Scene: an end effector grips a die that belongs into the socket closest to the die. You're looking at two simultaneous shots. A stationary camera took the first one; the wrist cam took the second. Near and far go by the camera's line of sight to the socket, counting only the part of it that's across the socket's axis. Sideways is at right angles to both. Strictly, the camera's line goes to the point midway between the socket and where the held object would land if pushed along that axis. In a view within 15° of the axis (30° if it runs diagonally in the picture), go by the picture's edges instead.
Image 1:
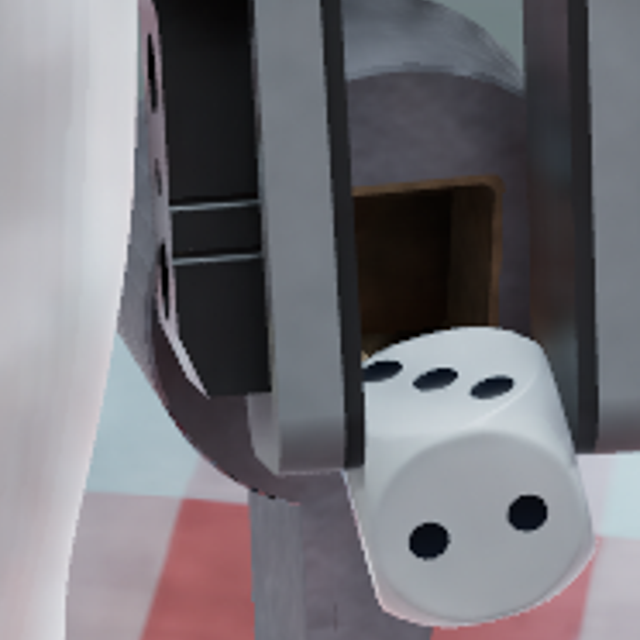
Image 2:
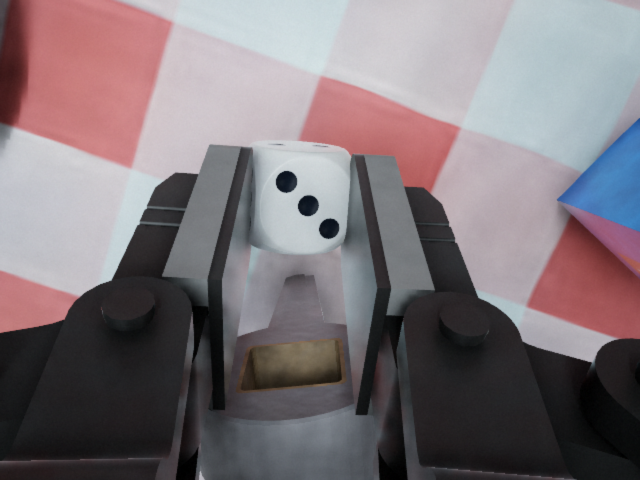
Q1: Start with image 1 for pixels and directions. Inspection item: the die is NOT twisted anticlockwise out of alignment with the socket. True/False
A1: False

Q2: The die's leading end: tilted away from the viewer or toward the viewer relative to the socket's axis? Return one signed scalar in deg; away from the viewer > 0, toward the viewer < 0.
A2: 6.2

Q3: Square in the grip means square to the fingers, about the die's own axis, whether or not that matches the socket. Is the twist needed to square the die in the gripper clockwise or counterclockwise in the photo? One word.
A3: clockwise

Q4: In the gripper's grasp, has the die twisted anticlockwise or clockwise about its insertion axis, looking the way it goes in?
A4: Anticlockwise

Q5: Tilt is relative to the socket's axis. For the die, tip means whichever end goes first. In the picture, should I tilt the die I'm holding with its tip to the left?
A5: Yes

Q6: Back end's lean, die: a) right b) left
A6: b

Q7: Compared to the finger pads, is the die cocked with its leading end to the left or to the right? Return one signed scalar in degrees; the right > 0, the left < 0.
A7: 0.2

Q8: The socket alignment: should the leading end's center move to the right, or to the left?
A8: right
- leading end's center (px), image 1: (444, 427)
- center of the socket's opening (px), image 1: (385, 293)
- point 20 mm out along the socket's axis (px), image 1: (460, 400)
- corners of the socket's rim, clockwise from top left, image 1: (282, 203), (495, 181), (485, 380), (275, 404)
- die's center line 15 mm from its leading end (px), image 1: (473, 512)
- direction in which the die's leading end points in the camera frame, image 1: [-0.18, -0.40, 0.90]
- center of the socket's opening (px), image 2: (292, 363)
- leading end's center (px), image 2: (293, 242)
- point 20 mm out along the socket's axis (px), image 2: (281, 264)
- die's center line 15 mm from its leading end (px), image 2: (298, 160)
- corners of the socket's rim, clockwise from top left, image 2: (250, 347), (338, 339), (342, 381), (239, 391)
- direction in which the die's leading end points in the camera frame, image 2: [-0.07, 0.96, 0.26]
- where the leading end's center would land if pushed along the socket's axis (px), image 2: (306, 361)
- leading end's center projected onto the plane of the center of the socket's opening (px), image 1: (354, 298)

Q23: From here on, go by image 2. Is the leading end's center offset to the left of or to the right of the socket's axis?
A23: right

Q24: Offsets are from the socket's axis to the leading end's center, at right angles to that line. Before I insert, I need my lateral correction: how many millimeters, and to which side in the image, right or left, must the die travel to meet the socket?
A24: 2.6 mm, left
